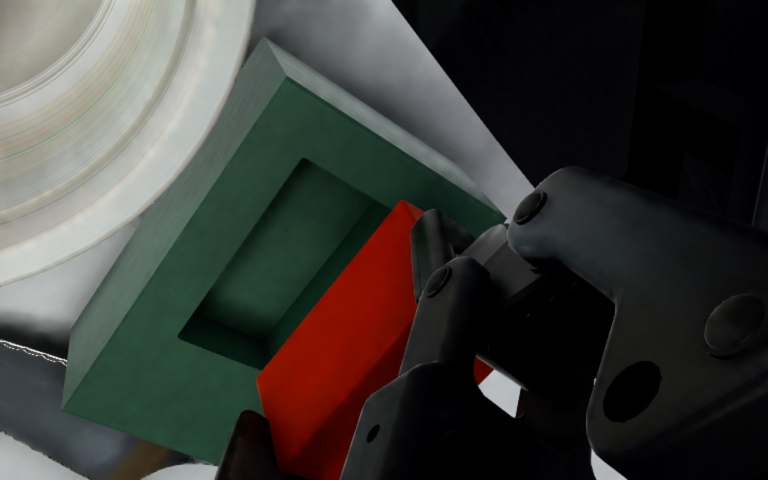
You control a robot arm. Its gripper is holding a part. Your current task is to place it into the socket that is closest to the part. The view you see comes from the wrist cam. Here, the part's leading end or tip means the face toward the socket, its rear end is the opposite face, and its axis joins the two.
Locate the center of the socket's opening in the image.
(288, 276)
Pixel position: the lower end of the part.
(370, 311)
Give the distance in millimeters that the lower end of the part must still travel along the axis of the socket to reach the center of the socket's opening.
31 mm
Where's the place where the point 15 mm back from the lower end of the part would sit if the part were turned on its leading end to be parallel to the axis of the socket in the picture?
(387, 347)
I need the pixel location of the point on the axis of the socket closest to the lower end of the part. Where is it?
(310, 340)
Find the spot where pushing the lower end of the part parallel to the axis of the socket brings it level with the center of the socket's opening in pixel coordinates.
(341, 250)
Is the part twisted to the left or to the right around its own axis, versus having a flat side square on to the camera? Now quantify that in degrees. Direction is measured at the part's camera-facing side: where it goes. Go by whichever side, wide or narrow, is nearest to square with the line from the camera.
33° left
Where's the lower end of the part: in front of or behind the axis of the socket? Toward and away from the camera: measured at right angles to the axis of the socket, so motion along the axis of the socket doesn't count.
in front
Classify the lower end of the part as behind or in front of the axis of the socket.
in front
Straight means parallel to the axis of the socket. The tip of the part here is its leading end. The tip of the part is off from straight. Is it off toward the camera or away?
toward
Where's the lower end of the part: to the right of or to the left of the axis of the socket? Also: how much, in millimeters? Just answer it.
16 mm right
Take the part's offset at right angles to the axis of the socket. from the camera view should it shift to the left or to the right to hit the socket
to the left
